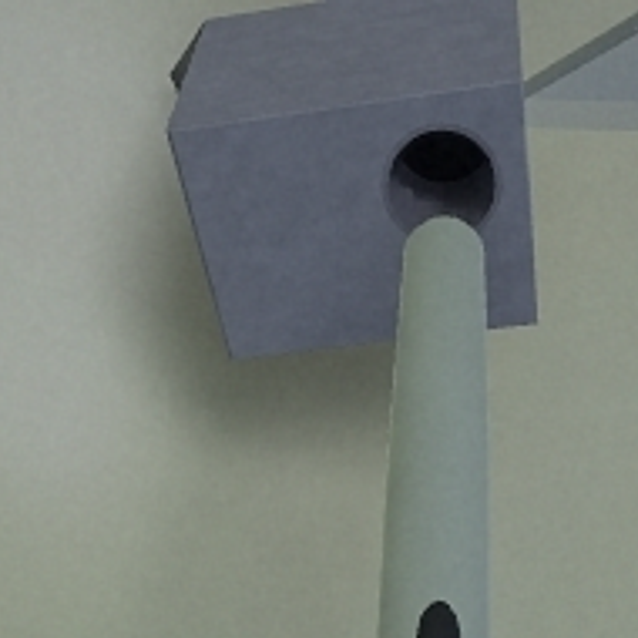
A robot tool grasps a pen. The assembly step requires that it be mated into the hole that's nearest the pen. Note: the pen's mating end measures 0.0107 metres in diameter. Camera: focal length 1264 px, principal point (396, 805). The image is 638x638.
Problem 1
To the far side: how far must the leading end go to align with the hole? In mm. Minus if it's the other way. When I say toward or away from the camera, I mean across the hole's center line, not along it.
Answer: 6

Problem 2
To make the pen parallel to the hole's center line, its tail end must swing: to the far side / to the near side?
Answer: Near side

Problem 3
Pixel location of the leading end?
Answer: (444, 242)

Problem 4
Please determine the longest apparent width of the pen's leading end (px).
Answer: 75 px

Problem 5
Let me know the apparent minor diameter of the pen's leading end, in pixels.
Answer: 63 px

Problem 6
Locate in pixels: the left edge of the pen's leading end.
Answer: (407, 241)

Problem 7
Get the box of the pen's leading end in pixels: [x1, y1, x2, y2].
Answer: [407, 209, 481, 273]

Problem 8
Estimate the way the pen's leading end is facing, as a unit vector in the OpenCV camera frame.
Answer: [0.04, -0.89, 0.45]

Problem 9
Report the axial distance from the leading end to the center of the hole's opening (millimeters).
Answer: 28 mm

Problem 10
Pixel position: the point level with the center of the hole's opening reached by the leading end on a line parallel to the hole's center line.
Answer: (448, 145)

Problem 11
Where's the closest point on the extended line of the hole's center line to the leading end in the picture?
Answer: (437, 285)

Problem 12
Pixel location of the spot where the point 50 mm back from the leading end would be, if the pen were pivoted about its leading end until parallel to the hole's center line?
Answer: (435, 486)
